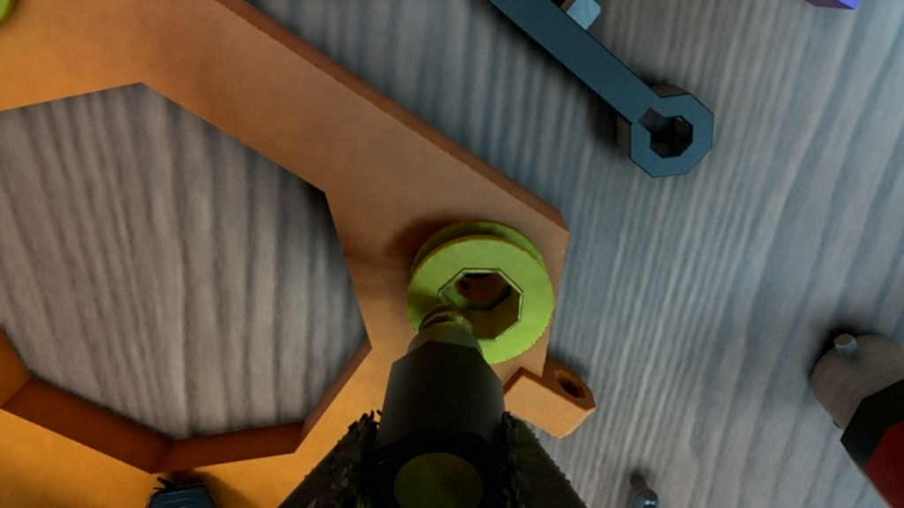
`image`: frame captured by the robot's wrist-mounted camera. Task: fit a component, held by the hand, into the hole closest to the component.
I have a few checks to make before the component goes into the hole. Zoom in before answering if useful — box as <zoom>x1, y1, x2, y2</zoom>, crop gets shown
<zoom>330, 210, 620, 500</zoom>
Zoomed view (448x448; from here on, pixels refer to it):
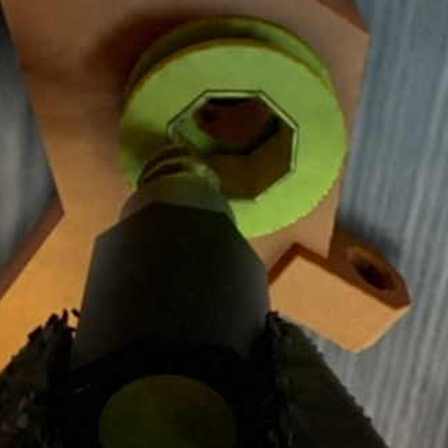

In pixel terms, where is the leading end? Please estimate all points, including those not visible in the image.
(179, 177)

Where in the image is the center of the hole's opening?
(231, 149)

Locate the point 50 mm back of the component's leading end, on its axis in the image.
(168, 406)

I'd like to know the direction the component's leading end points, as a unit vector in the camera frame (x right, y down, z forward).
[0.01, -0.33, 0.94]

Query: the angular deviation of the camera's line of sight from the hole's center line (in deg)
31°

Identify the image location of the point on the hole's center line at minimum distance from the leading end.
(232, 157)

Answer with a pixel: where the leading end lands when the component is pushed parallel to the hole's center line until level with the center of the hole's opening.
(179, 169)

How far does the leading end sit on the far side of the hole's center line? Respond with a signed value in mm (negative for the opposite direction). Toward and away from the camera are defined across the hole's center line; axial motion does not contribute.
3.3

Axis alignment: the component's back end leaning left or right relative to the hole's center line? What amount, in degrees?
0°

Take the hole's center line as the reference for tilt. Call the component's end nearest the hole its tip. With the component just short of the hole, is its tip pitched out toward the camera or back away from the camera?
Back away from the camera

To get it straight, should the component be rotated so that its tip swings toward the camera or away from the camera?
Toward the camera

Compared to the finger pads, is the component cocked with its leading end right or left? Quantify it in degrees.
0°
